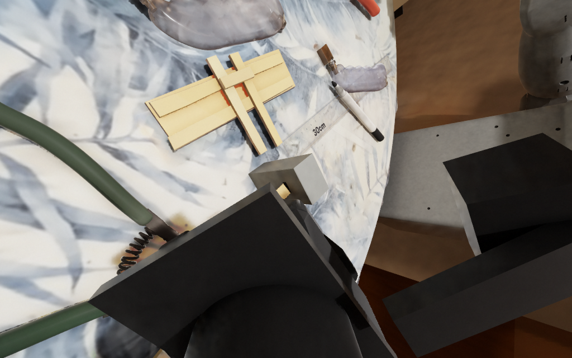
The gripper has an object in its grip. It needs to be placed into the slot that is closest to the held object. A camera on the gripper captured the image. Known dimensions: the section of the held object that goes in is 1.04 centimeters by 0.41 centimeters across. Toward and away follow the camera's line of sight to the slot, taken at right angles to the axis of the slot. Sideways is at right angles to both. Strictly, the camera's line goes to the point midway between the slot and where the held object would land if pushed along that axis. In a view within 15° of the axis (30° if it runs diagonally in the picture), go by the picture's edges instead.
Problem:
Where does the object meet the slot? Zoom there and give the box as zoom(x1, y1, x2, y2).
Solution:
zoom(230, 130, 330, 230)
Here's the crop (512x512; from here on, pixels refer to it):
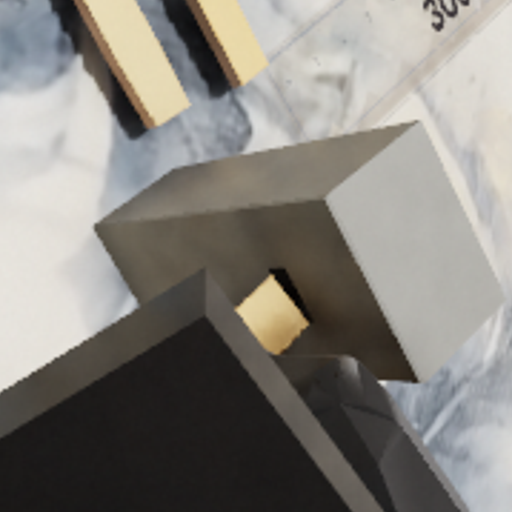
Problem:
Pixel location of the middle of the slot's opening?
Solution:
[291, 295]
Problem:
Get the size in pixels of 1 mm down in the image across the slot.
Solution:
6.1
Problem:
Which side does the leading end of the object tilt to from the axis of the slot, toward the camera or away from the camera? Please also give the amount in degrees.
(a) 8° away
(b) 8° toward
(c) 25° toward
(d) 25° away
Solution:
b
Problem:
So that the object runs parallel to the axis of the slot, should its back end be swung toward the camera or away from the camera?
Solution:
Toward
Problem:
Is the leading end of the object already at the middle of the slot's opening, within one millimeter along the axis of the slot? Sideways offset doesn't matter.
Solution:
Yes
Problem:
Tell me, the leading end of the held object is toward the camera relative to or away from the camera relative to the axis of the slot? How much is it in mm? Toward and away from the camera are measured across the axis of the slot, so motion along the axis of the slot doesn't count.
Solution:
0.1 mm toward
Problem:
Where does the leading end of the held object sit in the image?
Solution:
[290, 300]
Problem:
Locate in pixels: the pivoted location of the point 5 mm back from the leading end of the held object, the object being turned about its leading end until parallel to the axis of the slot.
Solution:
[269, 317]
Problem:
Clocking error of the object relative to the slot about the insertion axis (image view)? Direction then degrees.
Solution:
CCW 20 deg
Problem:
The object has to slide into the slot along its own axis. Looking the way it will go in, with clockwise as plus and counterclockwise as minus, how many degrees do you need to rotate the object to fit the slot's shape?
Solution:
+20°
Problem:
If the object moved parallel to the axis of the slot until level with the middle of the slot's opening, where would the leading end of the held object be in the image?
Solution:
[293, 297]
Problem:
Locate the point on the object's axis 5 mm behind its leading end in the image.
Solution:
[269, 320]
